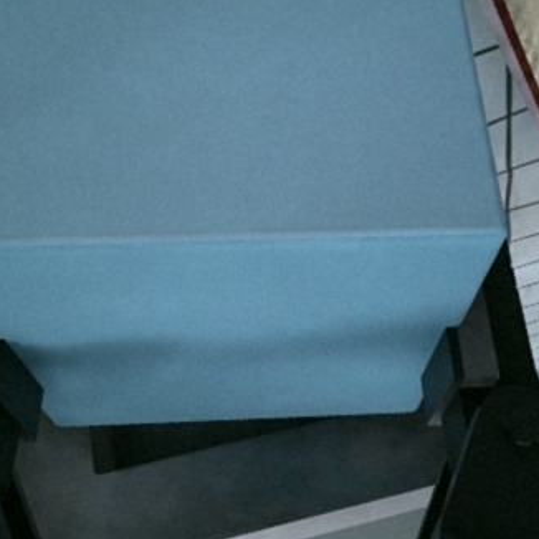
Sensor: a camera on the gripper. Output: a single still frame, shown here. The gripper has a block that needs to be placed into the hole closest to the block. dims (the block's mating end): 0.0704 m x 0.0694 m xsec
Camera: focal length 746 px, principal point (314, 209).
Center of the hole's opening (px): (238, 277)
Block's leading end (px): (239, 266)
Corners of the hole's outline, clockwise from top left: (62, 174), (350, 124), (437, 394), (94, 475)
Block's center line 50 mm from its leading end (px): (229, 120)
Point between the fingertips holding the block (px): (234, 212)
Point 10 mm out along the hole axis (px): (237, 259)
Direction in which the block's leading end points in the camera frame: [-0.05, 0.54, 0.84]
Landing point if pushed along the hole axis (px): (240, 273)
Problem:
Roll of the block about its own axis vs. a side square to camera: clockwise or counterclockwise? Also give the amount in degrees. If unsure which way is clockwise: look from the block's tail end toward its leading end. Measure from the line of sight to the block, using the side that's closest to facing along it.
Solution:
Clockwise, 4°
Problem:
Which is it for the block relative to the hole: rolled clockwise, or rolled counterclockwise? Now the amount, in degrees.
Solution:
Clockwise, 11°
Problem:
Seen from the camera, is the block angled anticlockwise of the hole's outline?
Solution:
No
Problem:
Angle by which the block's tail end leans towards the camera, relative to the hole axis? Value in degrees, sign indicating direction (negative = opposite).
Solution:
-4
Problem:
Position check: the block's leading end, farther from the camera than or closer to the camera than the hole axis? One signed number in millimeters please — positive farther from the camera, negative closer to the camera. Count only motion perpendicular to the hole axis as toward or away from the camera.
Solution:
0.9
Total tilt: 4°
